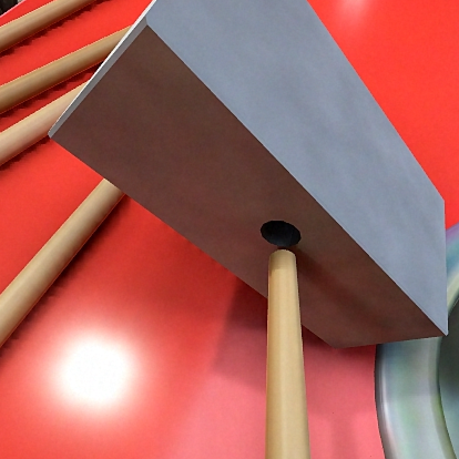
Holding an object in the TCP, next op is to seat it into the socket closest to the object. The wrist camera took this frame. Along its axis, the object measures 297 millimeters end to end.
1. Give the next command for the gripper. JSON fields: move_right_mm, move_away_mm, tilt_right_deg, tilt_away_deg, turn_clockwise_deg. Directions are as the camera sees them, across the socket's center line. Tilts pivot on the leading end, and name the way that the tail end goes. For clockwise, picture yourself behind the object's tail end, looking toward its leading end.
{"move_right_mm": -1.1, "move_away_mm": -2.8, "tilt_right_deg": -12, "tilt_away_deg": 3, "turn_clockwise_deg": 0}
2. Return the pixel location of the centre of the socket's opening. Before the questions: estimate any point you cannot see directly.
(280, 234)
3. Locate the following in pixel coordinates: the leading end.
(282, 255)
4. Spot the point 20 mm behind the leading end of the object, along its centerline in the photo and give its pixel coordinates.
(285, 379)
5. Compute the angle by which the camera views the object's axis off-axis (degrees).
53.8°
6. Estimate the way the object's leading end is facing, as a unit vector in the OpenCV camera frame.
[0.01, -0.82, 0.57]
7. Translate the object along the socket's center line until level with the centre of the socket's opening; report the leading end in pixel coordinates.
(284, 245)
